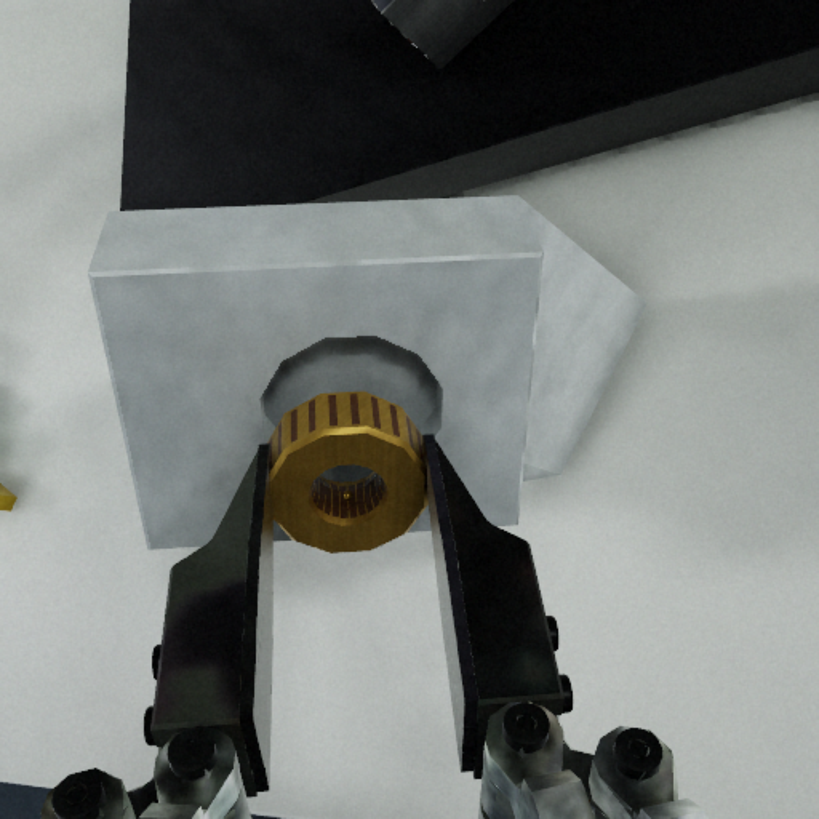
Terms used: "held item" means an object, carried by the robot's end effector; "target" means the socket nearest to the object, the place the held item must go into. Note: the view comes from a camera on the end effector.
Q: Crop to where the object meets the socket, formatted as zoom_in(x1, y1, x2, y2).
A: zoom_in(110, 250, 470, 610)
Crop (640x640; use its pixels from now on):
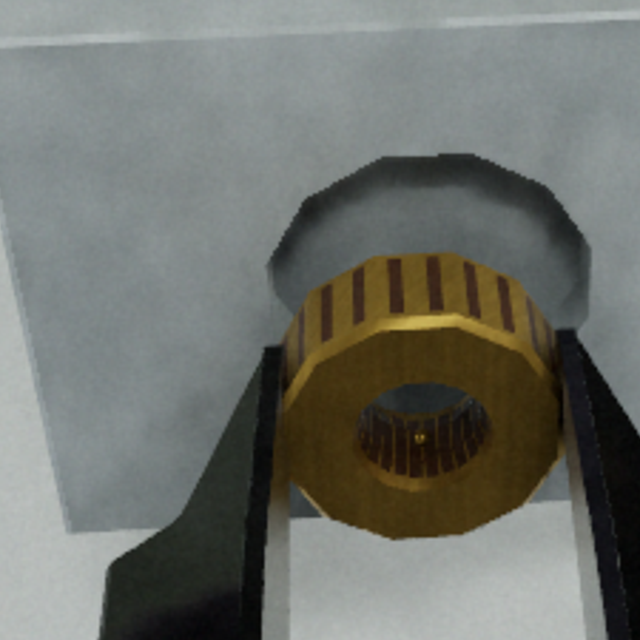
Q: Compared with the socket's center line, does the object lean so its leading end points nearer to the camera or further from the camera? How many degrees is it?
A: Further, 1°
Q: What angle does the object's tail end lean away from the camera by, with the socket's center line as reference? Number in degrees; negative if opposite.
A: -1
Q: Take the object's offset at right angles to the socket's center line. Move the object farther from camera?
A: No
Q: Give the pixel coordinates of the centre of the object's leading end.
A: (418, 362)
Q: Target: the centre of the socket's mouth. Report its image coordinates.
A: (431, 291)
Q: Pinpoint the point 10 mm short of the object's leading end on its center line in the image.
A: (422, 424)
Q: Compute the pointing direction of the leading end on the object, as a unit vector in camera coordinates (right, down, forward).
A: [-0.09, -0.57, 0.81]
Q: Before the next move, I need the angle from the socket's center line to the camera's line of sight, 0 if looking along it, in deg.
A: 37°
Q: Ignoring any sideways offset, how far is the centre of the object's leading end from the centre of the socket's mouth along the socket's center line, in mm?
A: 5 mm
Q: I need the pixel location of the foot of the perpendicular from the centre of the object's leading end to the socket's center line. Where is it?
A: (433, 321)
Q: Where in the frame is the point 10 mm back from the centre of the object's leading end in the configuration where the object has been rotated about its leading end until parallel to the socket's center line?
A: (422, 426)
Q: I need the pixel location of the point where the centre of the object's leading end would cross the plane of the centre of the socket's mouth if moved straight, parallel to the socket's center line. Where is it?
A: (415, 332)
